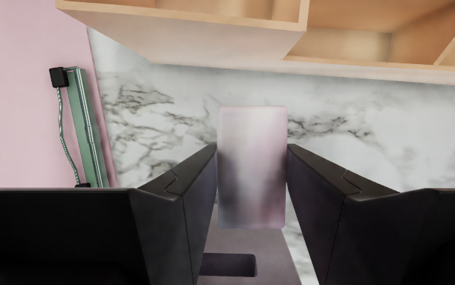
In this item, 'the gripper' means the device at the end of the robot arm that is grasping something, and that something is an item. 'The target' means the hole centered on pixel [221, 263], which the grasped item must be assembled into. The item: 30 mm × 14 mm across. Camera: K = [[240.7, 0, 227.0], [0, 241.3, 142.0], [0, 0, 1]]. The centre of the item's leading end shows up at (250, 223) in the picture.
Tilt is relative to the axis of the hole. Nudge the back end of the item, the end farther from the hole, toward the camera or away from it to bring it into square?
Toward the camera
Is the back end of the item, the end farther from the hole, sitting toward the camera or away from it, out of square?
Away from it
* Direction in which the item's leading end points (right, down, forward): [0.00, 0.99, 0.10]
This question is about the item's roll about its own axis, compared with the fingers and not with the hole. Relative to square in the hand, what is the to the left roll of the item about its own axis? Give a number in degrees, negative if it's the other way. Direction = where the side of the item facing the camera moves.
-3
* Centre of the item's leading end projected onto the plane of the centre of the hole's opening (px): (249, 259)
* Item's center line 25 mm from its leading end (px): (250, 170)
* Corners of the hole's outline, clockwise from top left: (189, 252), (255, 254), (258, 277), (182, 275)
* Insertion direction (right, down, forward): [0.00, 0.99, 0.14]
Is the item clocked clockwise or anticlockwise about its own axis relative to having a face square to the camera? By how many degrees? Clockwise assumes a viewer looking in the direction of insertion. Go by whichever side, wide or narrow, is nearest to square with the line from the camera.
6° anticlockwise
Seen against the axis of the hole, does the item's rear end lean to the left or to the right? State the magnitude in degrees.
0°
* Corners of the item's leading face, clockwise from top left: (218, 217), (279, 217), (285, 230), (217, 230)
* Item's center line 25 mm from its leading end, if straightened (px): (251, 171)
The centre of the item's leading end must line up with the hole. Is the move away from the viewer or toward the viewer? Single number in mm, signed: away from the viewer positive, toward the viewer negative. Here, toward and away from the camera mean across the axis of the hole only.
-4
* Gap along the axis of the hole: 18 mm
